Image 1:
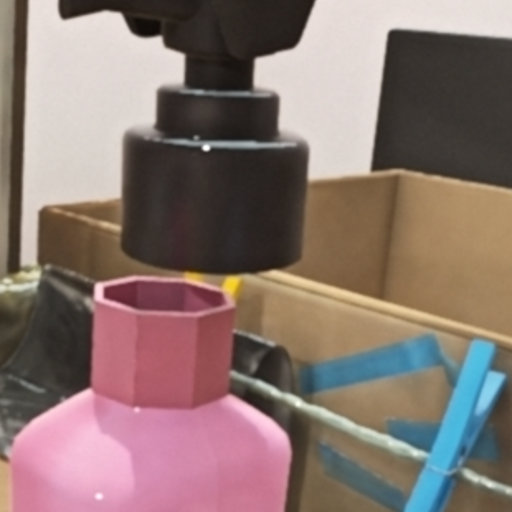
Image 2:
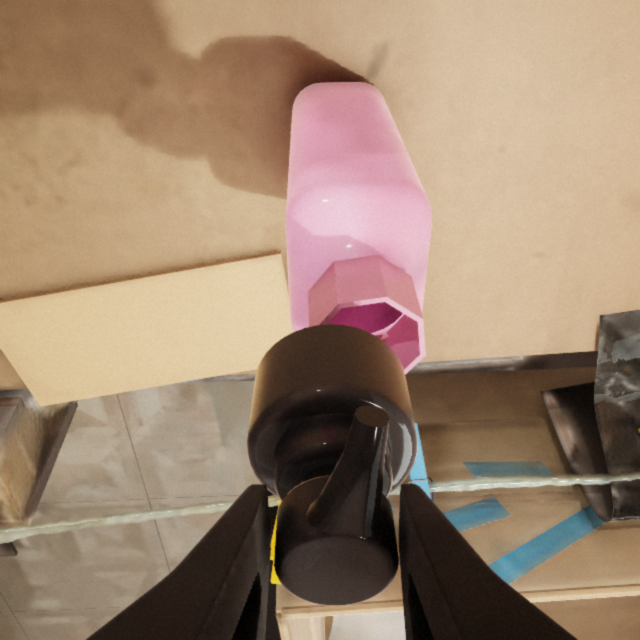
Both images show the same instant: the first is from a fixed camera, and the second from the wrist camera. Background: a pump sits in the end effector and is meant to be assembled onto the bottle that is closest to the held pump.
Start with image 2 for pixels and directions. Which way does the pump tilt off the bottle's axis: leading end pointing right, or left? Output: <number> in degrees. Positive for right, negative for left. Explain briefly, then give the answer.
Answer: Leading end at (330, 387)
30 mm back along its center line: (333, 485)
If it were straight, that would be at (336, 492)
The difference has a component of 2.2 px left
At about 5.15 px/mm, that's 2.2 / 5.15 = 0.4 mm
Its back end leans asin(0.4 / 30) = 1° that way, so its leading end points right
=> 1
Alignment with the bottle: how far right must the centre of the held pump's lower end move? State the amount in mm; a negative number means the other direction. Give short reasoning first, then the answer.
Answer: Leading end at (330, 387), bottle at (368, 345)
Gap along the axis ≈ 11.7 mm
Pushed straight on, it lands at (328, 355)
Its miss has a component of 41.0 px left
Scale that way ≈ 4.05 px/mm
Offset = 41.0 / 4.05 = 10.1 mm
=> 10.1
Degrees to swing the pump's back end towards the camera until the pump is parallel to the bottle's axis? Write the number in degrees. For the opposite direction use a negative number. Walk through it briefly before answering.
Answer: If it were straight, the pump would be seen about 43° from end-on
It's seen about 39° from end-on
Its back end leans 43 - 39 = 4° towards the camera, so its leading end points away from the camera
=> -4
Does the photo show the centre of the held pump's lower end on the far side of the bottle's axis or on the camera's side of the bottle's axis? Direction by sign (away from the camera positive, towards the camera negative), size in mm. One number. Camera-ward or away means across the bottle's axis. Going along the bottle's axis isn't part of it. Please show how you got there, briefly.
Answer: Image 2: leading end at (330, 387), bottle at (368, 345)
Image 1: leading end at (212, 248), bottle at (164, 295)
Let g be the gap along the axis, d the offset away from image 2's camera, and s the offset to the right in image 2
s ≈ -10.1 mm
In image 2 it looks 8.4 mm out along the axis: 0.63 g + 0.77 d + 0.04 s = 8.4
In image 1 it looks 9.8 mm out along the axis: 0.97 g + 0.19 d + 0.18 s = 9.8
Solving: g = 11.6 mm, d = 1.9 mm
=> 1.9
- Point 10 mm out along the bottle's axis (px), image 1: (167, 246)
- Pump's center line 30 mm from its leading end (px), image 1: (218, 89)
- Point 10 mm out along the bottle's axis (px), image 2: (372, 372)
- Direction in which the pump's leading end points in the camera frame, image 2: [-0.01, -0.54, 0.84]
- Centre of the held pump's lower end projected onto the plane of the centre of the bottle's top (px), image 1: (207, 305)
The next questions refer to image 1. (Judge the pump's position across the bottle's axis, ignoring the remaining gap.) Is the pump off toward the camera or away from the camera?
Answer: toward the camera
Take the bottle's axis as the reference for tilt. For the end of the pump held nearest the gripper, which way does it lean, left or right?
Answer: left
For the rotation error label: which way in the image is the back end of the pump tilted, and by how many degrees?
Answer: Left, 2°
